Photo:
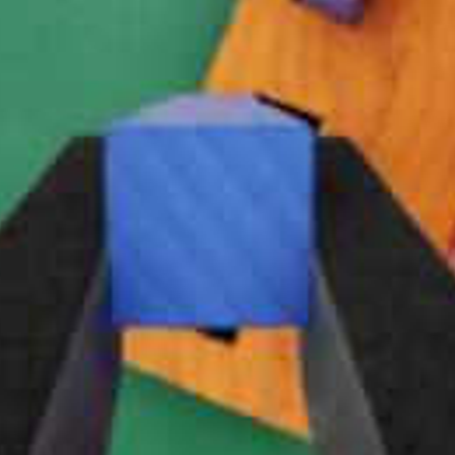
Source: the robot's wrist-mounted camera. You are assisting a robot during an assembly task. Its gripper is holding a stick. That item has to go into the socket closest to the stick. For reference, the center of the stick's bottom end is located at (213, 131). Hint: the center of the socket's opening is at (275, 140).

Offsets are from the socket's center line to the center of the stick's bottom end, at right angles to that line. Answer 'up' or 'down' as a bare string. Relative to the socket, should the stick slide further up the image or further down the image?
down
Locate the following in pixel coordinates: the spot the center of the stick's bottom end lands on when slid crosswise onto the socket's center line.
(260, 138)
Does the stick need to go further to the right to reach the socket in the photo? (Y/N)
Y
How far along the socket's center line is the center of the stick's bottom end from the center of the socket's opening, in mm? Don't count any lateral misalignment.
Can't tell exactly from nearly end-on: about 0 to 25 mm. A side view would settle it.
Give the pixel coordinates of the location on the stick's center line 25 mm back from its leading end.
(212, 138)
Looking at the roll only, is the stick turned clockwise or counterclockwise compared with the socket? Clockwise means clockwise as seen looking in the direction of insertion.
counterclockwise
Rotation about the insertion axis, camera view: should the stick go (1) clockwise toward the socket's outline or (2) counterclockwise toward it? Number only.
1
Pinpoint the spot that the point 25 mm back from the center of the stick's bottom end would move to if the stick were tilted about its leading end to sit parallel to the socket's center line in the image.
(185, 127)
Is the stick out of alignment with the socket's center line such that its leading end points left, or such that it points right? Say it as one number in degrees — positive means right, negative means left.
-10
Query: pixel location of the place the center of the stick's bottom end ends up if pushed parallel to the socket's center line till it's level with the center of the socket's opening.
(232, 134)
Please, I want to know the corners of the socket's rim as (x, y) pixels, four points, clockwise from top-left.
(253, 89), (326, 117), (297, 191), (224, 162)
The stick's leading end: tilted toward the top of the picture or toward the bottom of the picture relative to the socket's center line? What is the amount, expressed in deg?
4 degrees up
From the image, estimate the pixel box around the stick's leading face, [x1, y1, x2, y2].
[175, 94, 250, 168]
